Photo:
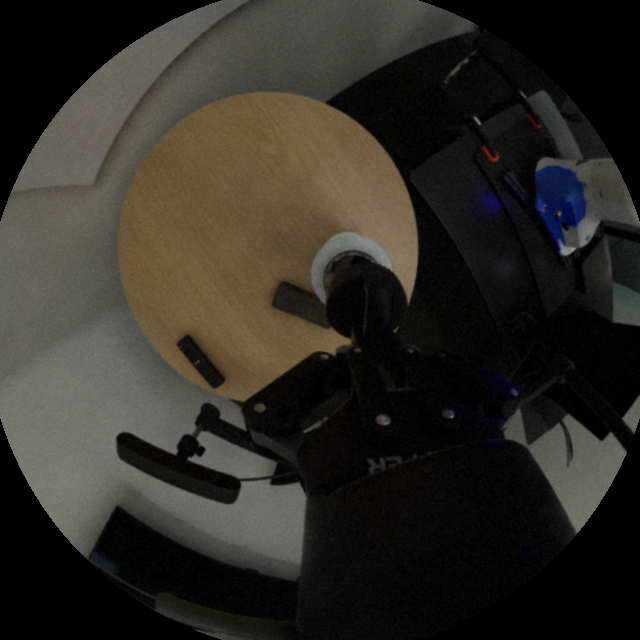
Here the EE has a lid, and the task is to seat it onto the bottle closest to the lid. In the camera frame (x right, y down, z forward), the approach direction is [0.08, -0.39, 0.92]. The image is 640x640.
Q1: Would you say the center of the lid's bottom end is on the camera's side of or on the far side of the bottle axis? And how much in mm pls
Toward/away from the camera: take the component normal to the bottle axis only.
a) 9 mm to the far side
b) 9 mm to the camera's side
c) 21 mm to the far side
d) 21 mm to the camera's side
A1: a

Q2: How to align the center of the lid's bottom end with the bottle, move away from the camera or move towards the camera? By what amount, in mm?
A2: Towards, 9 mm

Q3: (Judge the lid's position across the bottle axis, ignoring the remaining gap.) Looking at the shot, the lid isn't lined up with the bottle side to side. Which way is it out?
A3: Right

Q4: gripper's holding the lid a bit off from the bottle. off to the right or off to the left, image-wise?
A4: to the right

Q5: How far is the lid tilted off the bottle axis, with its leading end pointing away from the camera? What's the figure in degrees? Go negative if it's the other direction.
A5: -17.2

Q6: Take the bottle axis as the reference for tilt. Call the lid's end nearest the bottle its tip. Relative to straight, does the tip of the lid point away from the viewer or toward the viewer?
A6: toward

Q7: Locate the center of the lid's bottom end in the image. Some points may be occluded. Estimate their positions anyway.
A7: [364, 296]

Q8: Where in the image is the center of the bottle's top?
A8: [354, 283]

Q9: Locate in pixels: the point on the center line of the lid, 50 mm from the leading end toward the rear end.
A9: [372, 336]

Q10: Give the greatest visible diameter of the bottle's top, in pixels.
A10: 60 px

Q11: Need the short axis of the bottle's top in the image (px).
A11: 58 px

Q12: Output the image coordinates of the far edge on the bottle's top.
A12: [362, 311]

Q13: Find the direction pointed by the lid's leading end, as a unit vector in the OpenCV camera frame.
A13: [0.04, -0.64, 0.76]

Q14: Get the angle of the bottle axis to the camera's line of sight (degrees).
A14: 14.1°

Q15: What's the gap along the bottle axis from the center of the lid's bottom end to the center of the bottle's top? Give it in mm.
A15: Unclear from nearly end-on: probably 0 to 23 mm. A side view would settle it.

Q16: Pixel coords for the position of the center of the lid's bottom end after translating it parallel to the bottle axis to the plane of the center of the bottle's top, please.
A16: [362, 291]

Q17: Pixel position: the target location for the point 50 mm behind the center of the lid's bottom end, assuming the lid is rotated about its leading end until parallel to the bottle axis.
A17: [371, 318]
